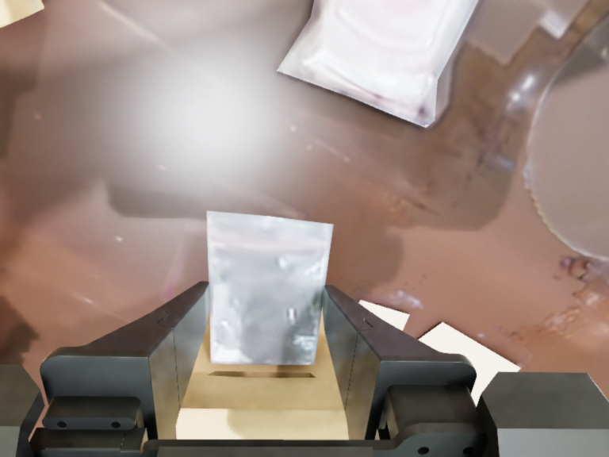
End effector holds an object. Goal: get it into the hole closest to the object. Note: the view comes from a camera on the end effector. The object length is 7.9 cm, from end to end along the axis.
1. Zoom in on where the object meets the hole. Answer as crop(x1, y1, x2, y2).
crop(70, 120, 360, 410)
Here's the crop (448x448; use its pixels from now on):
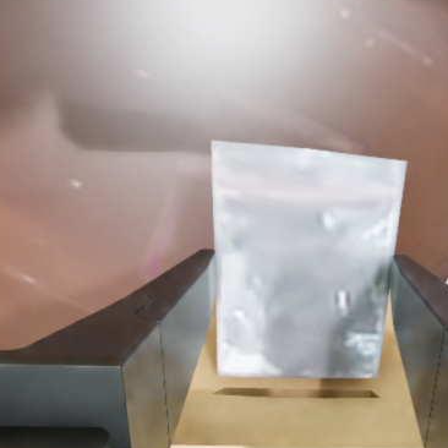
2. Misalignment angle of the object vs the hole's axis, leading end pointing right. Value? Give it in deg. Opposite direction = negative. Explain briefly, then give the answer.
Leading end at [298, 377]
50 mm back along its center line: [301, 239]
If it were straight, that would be at [305, 239]
The difference has a component of 3.6 px left
At about 3.75 px/mm, that's 3.6 / 3.75 = 1.0 mm
Its tail end leans asin(1.0 / 50) = 1° that way, so its leading end points right
Answer: 1
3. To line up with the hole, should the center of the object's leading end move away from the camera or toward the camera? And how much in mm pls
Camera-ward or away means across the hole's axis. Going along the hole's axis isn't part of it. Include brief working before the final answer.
Leading end at [298, 377], hole at [296, 393]
Gap along the axis ≈ 3.6 mm
Pushed straight in, it lands at [297, 385]
Its miss has a component of 7.6 px away from the camera
Scale that way ≈ 2.49 px/mm
Offset = 7.6 / 2.49 = 3.1 mm
Answer: toward, 3.1 mm
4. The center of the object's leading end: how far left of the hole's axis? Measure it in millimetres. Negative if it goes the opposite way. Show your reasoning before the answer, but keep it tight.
Leading end at [298, 377], hole at [296, 393]
Gap along the axis ≈ 3.6 mm
Pushed straight in, it lands at [297, 385]
Its miss has a component of 0.6 px right
Scale that way ≈ 3.33 px/mm
Offset = 0.6 / 3.33 = 0.2 mm
Answer: -0.2
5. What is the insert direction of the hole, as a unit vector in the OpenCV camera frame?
[-0.08, 0.87, 0.48]
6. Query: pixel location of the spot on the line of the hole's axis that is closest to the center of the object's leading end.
[297, 384]
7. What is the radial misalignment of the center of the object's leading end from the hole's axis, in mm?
3.1 mm
